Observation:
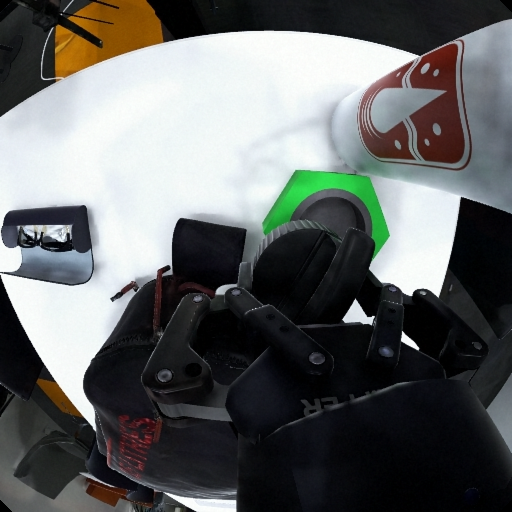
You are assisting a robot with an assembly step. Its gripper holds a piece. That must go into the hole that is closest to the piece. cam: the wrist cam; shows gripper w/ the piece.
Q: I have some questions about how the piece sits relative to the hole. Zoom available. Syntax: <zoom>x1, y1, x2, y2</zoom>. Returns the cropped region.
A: <zoom>160, 130, 430, 400</zoom>
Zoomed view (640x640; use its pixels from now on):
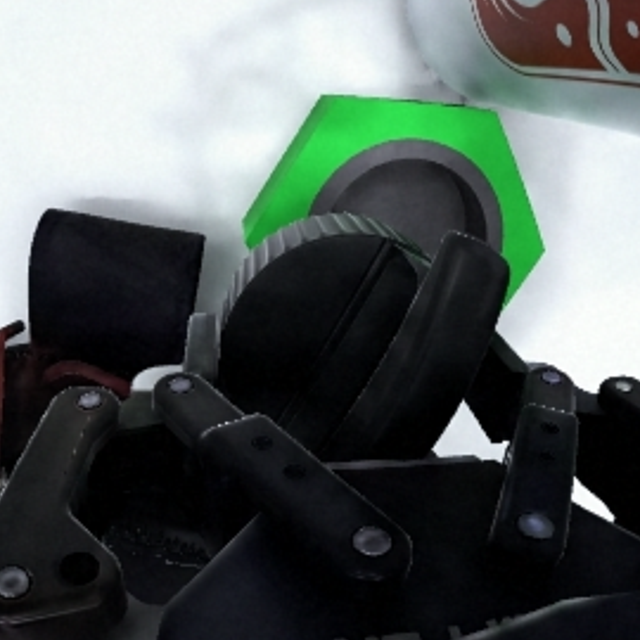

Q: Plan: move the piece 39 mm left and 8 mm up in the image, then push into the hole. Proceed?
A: No. That move goes the wrong way. Shift the piece 39 mm right and 8 mm up in the image. Then guide it straight in.
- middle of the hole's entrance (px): (408, 245)
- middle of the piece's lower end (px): (333, 319)
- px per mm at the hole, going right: 2.4
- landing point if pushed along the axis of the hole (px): (309, 264)
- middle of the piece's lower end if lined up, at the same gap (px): (455, 295)
